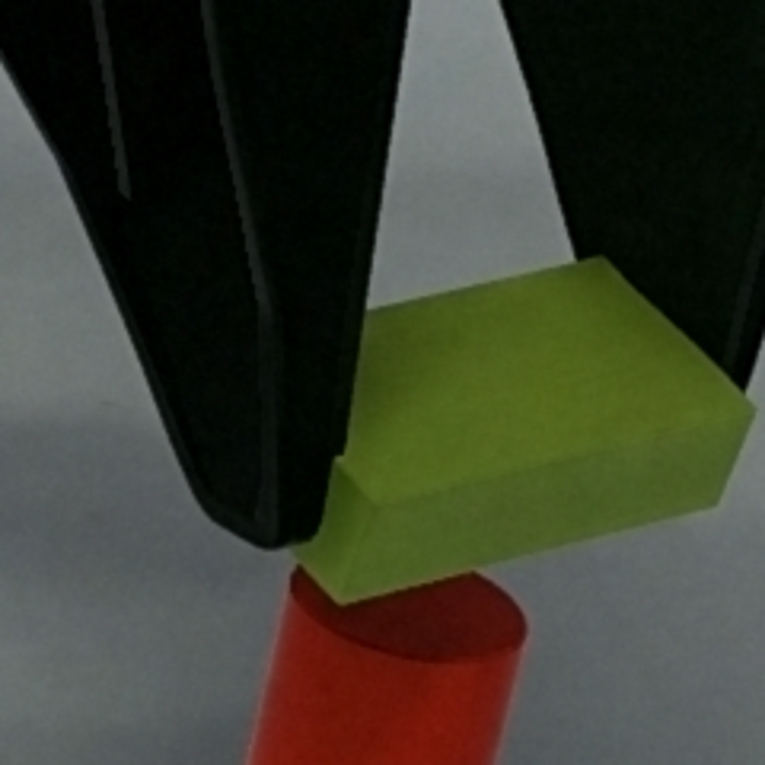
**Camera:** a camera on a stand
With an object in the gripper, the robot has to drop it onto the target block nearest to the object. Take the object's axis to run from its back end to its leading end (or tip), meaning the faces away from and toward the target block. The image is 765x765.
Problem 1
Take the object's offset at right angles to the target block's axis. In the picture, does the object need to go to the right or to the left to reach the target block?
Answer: It needs to go to the left.

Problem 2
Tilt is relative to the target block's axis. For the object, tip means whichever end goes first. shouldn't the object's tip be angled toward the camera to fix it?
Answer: yes

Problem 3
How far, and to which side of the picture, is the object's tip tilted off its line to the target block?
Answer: 6° to the left

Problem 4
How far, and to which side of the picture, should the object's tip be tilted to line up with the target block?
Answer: 6° to the right

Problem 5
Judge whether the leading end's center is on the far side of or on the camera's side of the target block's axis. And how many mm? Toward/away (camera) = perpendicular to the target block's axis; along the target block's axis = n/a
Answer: 1.9 mm to the camera's side

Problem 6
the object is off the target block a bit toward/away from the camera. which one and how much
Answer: toward, 1.9 mm

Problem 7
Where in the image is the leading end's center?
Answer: (455,476)

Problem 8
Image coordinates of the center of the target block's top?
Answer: (409,600)

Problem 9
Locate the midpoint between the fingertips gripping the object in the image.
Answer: (415,413)

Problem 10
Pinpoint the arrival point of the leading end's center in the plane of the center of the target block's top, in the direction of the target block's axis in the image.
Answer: (423,612)

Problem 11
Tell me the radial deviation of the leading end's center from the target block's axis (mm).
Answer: 2.4
